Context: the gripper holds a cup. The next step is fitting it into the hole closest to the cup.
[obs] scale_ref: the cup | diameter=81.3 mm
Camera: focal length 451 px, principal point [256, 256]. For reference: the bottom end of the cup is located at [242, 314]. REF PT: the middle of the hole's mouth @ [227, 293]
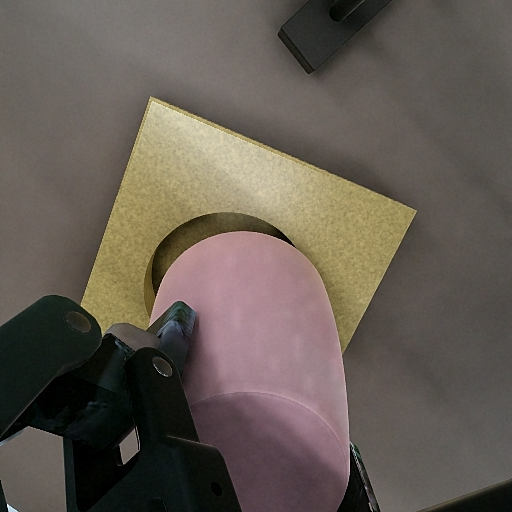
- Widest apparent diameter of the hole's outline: 165 px
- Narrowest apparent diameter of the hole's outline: 153 px
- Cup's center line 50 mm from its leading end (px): [243, 369]
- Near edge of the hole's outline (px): [225, 212]
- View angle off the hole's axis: 21°
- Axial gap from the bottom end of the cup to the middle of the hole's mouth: 17.7 mm
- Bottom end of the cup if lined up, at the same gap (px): [226, 307]
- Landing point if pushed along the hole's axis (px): [241, 300]

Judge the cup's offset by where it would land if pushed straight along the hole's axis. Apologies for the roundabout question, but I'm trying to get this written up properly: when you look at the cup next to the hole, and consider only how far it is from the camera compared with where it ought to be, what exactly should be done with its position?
Move it closer to the camera

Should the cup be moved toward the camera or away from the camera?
toward the camera

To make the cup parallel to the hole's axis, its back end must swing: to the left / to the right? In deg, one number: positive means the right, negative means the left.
1

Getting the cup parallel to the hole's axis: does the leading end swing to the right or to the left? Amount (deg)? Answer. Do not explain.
Left, 1°

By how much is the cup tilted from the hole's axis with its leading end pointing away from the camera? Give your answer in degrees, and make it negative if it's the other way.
0
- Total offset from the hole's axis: 8.4 mm
